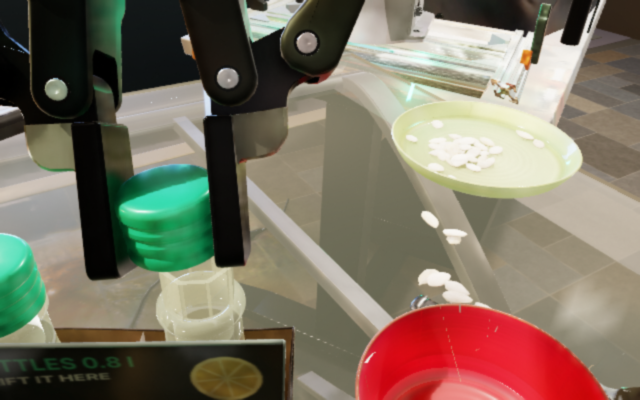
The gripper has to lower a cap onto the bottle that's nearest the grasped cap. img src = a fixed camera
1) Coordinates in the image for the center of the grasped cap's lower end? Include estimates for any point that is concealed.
(179, 243)
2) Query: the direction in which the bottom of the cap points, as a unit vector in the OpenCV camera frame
[0.06, 0.85, 0.52]
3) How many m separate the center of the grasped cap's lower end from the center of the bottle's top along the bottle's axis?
0.007 m
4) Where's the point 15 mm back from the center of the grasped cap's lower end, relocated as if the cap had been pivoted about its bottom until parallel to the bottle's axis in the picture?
(172, 195)
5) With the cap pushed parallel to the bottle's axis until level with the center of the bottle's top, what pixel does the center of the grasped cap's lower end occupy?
(182, 262)
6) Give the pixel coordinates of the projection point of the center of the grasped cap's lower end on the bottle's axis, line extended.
(193, 240)
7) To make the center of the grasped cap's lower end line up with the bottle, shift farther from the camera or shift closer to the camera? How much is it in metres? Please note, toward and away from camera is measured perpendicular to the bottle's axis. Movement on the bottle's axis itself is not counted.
0.000 m
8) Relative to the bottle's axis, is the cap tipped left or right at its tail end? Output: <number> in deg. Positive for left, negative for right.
5
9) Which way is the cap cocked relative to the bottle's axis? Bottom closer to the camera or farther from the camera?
Closer
